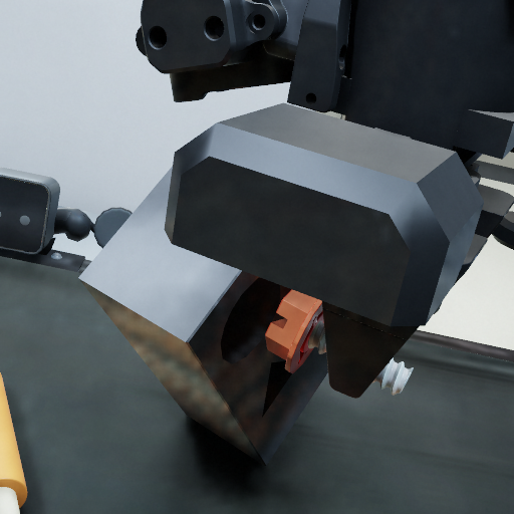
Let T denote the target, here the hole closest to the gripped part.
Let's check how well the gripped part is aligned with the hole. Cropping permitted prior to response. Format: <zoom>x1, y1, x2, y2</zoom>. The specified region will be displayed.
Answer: <zoom>190, 160, 470, 440</zoom>
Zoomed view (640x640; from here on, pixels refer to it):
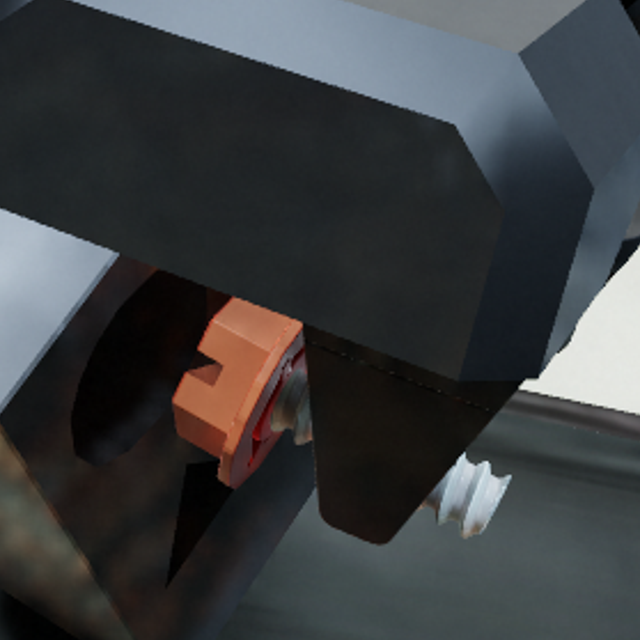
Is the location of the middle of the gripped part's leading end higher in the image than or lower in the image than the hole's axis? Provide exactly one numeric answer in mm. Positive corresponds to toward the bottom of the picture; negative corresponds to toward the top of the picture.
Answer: -6.6
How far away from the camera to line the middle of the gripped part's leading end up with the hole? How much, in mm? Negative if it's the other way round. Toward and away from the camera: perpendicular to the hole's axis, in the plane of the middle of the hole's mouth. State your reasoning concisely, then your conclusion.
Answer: Leading end at [213, 353], hole at [142, 363]
Gap along the axis ≈ 6.0 mm
Pushed straight in, it lands at [181, 336]
Its miss has a component of 21.8 px further from the camera
Scale that way ≈ 2.6 px/mm
Offset = 21.8 / 2.6 = 8.4 mm
=> -8.4
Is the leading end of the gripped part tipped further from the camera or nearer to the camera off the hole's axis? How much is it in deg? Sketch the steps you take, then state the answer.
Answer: If it were straight, the gripped part would be seen about 68° from end-on
It's seen about 77° from end-on
Its tail end leans 77 - 68 = 9° further from the camera, so its leading end points nearer to the camera
=> Nearer, 9 deg
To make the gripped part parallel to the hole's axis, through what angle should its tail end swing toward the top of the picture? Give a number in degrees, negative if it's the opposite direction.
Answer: 1
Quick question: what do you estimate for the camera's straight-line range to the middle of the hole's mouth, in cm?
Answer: 26.7 cm
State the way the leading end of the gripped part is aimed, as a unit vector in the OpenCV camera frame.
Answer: [-0.84, -0.45, 0.28]
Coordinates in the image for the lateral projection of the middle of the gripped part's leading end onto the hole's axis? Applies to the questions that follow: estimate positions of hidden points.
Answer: [174, 381]
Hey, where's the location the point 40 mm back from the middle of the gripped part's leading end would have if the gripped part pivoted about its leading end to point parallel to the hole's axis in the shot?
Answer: [439, 475]
